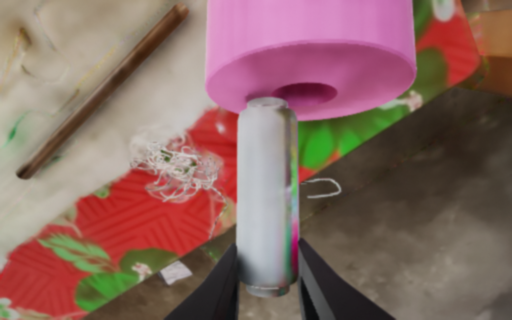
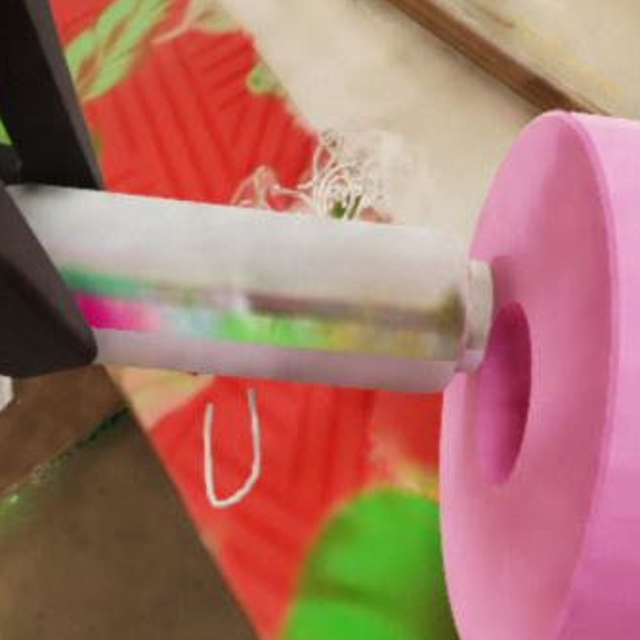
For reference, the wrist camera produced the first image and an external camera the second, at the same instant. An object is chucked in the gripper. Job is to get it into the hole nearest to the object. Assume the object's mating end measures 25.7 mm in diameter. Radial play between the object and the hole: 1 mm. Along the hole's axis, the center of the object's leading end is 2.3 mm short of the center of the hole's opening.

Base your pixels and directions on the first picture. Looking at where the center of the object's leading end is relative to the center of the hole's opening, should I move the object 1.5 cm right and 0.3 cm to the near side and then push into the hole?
Yes. It's already straight, so go ahead.
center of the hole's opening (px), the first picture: [303, 95]
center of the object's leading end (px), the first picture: [267, 104]
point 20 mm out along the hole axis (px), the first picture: [303, 142]
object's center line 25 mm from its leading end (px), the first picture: [267, 161]
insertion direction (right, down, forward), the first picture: [0.01, -0.99, 0.11]
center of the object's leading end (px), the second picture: [477, 317]
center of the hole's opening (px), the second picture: [501, 393]
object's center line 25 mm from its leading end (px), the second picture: [319, 301]
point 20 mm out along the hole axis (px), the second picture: [366, 380]
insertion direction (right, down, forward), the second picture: [0.99, 0.10, 0.12]
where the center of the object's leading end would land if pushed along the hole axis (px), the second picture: [491, 319]
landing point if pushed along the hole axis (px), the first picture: [267, 99]
